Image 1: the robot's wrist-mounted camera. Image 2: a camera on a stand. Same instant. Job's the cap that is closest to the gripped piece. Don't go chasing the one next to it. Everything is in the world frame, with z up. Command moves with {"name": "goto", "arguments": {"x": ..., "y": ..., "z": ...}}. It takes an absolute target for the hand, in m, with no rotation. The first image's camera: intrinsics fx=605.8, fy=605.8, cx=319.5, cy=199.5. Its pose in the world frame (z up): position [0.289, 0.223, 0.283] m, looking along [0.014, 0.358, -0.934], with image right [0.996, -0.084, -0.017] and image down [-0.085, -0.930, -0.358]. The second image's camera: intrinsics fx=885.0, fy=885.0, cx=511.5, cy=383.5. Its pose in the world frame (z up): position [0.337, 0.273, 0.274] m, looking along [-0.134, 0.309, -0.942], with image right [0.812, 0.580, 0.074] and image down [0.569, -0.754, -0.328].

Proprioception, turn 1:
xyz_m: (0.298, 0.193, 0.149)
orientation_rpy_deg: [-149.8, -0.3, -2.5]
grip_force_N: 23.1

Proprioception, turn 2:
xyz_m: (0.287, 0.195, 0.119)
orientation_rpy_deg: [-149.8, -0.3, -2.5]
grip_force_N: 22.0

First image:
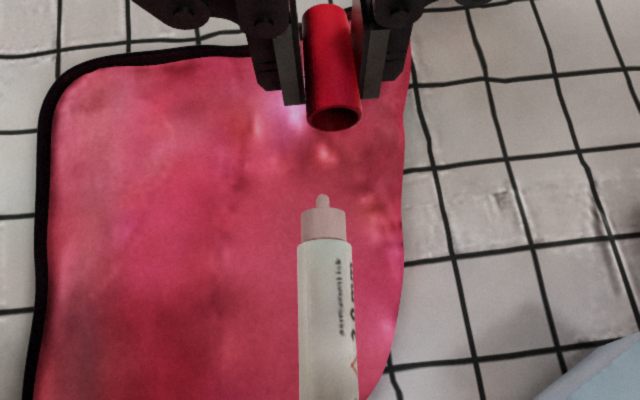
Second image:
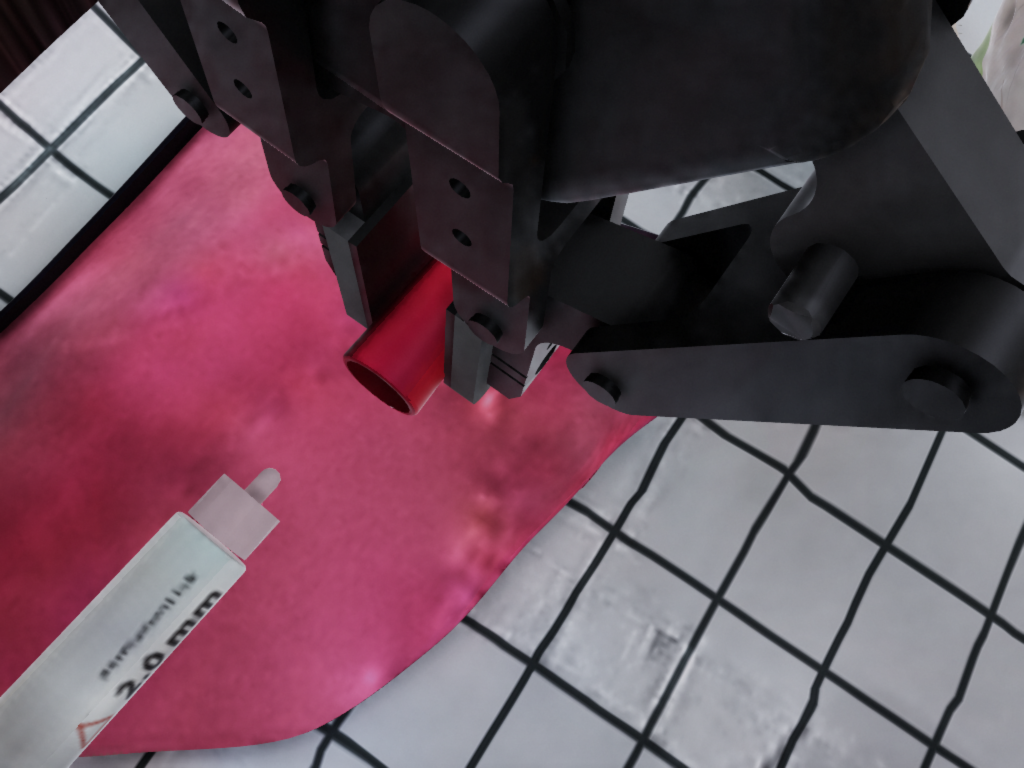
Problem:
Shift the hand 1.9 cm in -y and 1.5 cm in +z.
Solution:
{"name": "goto", "arguments": {"x": 0.287, "y": 0.176, "z": 0.134}}
